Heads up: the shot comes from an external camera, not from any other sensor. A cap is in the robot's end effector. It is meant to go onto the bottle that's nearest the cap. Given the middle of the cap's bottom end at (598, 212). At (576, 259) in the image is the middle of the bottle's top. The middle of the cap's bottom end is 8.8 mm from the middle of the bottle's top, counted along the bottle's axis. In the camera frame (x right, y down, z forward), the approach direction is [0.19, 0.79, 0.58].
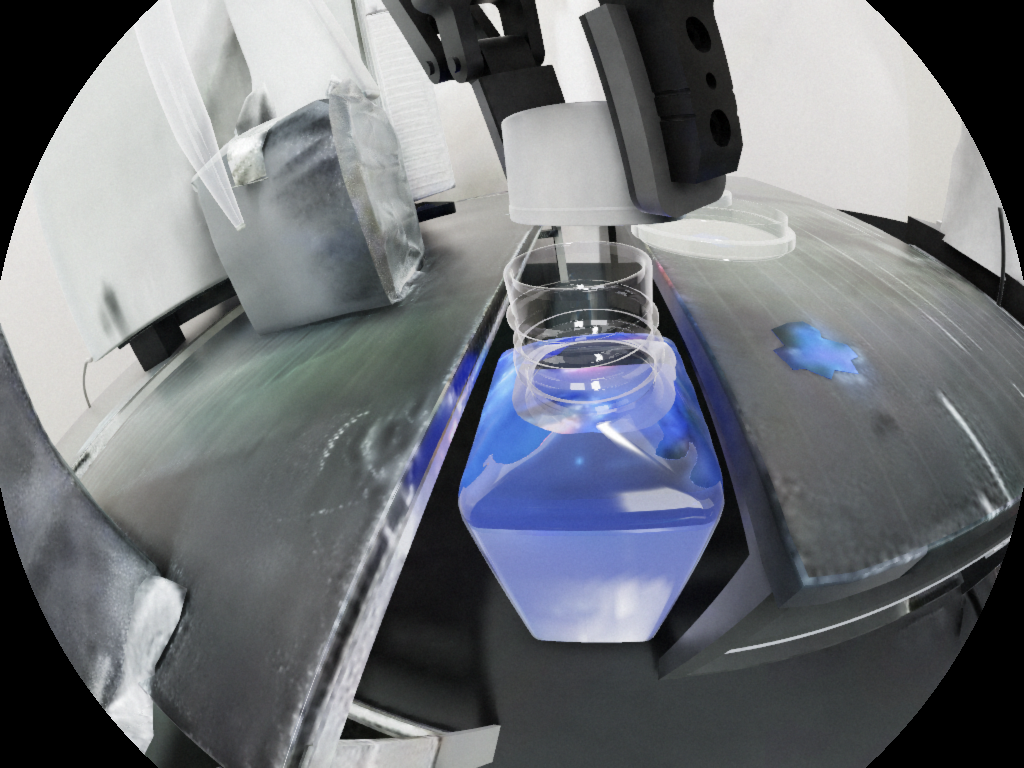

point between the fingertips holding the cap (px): (600, 173)
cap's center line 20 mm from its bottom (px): (591, 128)
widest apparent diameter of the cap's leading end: 175 px
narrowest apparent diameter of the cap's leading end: 23 px
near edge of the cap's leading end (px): (604, 226)
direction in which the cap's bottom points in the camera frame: [0.12, 0.82, 0.55]
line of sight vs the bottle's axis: 72°
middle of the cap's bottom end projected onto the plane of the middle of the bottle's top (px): (602, 247)
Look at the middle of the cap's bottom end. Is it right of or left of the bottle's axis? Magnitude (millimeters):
right, 6.1 mm
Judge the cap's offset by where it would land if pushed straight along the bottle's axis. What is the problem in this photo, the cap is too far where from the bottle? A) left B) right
B
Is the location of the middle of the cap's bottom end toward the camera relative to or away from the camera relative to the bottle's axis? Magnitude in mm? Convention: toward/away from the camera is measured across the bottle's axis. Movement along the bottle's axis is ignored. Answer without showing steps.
away, 8.1 mm
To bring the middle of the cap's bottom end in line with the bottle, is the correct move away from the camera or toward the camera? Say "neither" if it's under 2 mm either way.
toward
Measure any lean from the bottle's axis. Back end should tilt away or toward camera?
toward
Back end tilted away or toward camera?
away
